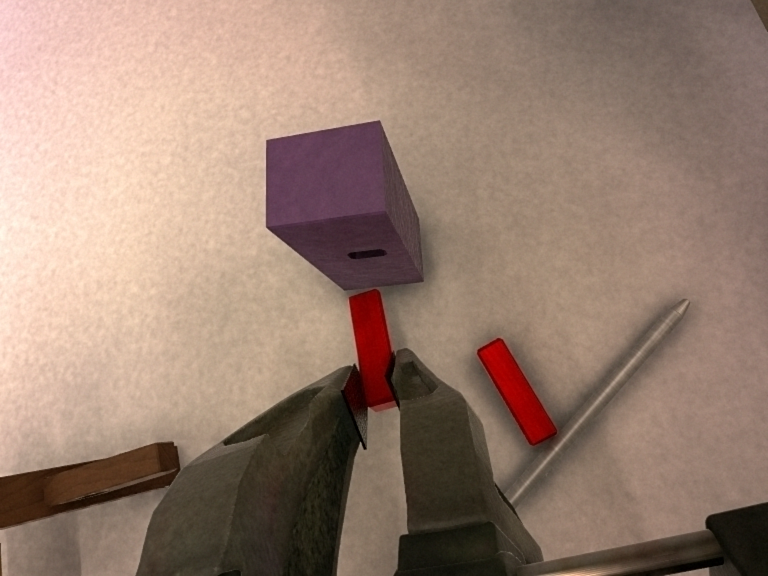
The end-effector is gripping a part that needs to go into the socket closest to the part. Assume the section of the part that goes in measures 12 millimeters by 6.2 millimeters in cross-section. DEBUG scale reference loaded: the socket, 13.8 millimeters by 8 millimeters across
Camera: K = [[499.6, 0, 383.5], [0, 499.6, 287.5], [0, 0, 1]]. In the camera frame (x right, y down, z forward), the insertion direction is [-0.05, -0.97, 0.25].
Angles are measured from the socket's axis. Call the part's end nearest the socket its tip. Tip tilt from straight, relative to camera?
14° away from the camera.
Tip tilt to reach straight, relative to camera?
14° toward the camera.
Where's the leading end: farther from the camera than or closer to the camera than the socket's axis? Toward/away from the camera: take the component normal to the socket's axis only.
farther
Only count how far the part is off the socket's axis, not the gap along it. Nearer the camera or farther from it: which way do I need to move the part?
Nearer the camera.
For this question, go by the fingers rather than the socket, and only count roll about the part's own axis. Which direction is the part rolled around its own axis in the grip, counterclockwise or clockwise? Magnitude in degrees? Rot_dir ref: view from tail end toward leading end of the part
0°
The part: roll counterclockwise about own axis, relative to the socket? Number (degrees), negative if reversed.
2
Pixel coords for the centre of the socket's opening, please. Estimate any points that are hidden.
(367, 254)
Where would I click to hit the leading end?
(363, 293)
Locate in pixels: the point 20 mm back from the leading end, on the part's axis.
(373, 343)
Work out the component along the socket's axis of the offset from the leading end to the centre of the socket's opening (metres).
0.0124
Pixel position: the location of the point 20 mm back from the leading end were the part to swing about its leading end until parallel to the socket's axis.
(366, 348)
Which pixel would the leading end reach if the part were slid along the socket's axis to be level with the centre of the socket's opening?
(362, 260)
